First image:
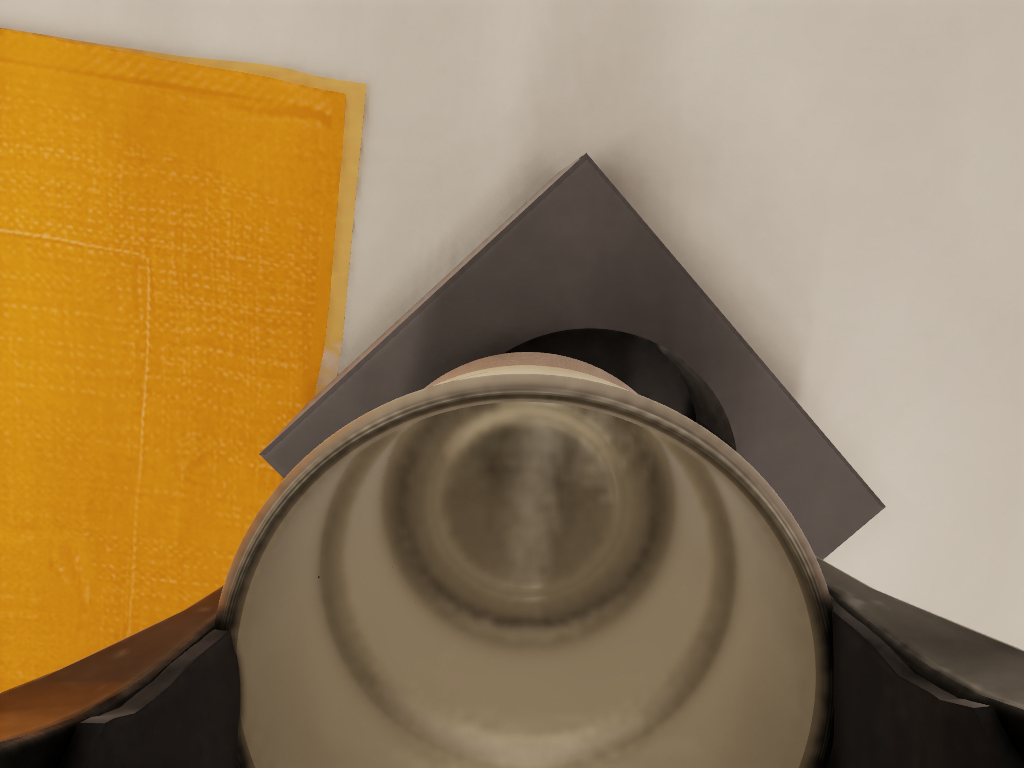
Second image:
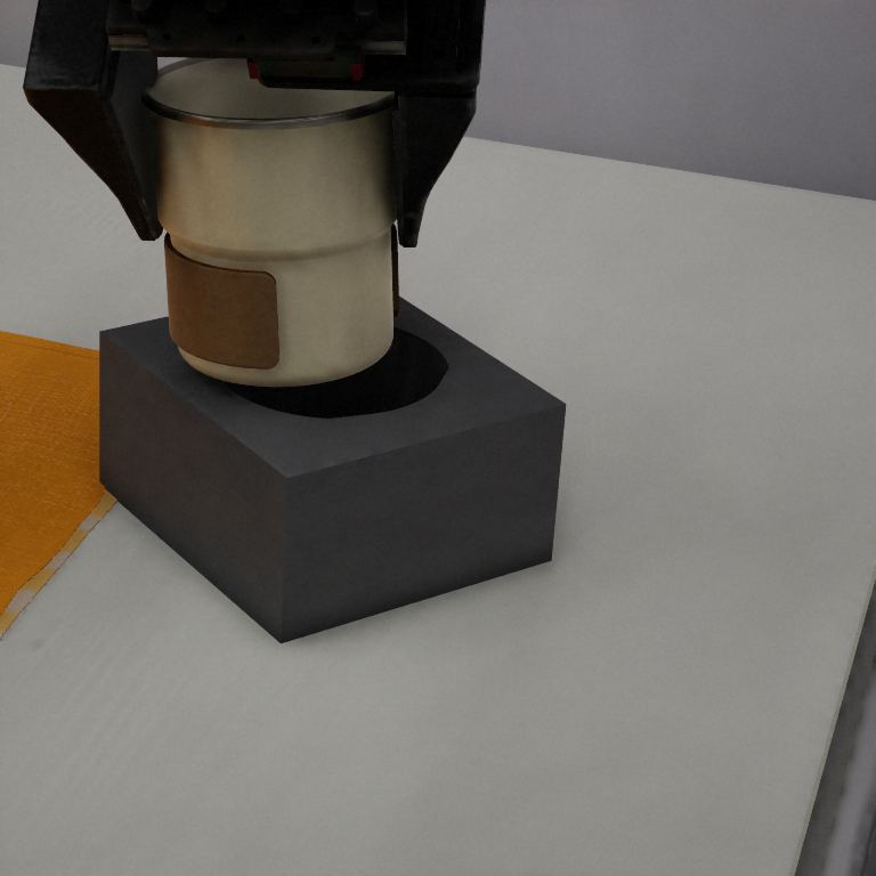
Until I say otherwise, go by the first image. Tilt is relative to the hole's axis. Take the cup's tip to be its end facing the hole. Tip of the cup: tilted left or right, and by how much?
Right by 4°
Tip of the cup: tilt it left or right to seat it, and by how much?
Left by 4°
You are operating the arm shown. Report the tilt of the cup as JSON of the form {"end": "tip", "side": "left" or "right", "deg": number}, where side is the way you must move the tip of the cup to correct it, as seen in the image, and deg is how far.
{"end": "tip", "side": "left", "deg": 4}
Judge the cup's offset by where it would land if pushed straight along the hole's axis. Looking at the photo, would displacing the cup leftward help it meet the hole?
No
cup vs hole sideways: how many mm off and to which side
14.2 mm, left
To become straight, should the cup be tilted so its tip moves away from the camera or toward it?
It should be tilted so its tip moves toward the camera.
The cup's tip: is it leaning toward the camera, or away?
away
